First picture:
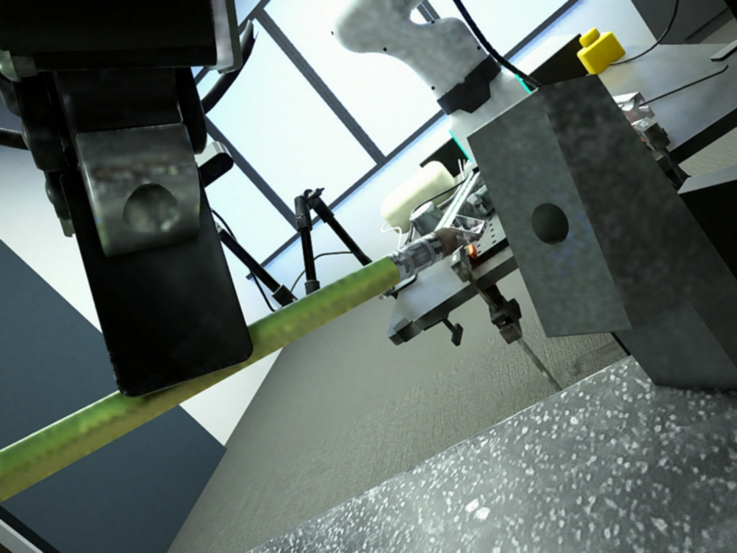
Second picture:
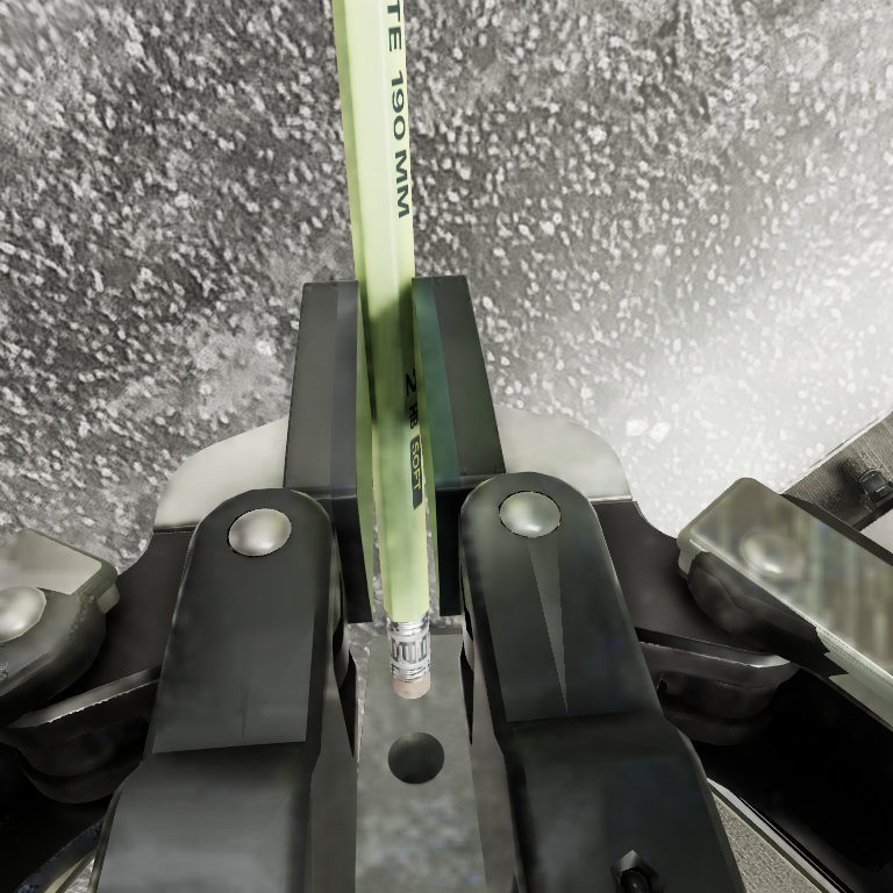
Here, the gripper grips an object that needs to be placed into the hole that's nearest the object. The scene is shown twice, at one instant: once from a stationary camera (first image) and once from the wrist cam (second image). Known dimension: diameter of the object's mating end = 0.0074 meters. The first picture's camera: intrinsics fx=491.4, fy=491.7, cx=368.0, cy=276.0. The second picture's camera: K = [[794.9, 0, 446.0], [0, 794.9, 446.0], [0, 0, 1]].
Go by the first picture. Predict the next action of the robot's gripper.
Tilt the object's tail end 4 degrees toward the top of the picture, pivoting on its leading end. Move the object 6.8 mm toward the bottom of the picture. Then slide it straight in.
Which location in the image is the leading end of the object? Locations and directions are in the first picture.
(448, 239)
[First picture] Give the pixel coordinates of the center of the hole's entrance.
(549, 224)
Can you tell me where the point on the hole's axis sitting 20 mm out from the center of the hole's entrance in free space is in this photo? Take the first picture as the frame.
(501, 245)
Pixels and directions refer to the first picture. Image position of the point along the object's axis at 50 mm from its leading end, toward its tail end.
(273, 331)
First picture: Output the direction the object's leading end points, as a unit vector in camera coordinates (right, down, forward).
[0.78, -0.40, 0.48]
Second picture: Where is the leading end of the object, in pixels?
(411, 685)
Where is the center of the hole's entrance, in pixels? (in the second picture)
(416, 757)
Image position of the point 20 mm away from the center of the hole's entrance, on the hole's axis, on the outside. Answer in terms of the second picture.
(411, 701)
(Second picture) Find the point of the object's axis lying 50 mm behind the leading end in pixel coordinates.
(397, 456)
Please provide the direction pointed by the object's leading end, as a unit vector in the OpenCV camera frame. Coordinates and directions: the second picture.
[0.02, 0.84, 0.54]
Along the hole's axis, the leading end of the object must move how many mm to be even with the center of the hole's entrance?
34.5 mm
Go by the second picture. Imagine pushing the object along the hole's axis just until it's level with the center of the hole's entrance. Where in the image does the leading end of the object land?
(419, 786)
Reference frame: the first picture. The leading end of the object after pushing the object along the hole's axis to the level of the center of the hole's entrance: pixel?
(537, 202)
